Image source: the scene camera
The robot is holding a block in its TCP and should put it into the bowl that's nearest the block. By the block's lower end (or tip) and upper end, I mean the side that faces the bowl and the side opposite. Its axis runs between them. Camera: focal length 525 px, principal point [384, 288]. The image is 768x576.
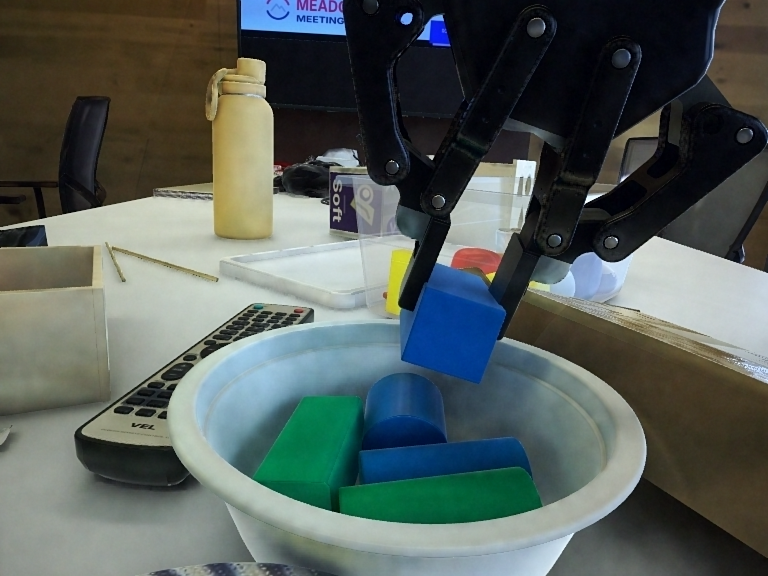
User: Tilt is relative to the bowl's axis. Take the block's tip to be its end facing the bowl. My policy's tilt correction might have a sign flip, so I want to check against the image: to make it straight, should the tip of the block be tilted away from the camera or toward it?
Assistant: The tip should be tilted away from the camera.
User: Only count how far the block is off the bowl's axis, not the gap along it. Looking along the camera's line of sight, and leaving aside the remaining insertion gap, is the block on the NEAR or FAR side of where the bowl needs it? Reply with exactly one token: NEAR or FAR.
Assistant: FAR
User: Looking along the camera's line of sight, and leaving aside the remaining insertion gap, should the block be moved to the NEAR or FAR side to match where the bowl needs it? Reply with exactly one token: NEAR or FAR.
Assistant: NEAR
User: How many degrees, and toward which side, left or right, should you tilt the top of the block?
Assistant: 14 degrees, left
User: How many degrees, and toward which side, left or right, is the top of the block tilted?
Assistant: 14 degrees, right
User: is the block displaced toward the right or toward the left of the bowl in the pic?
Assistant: toward the right
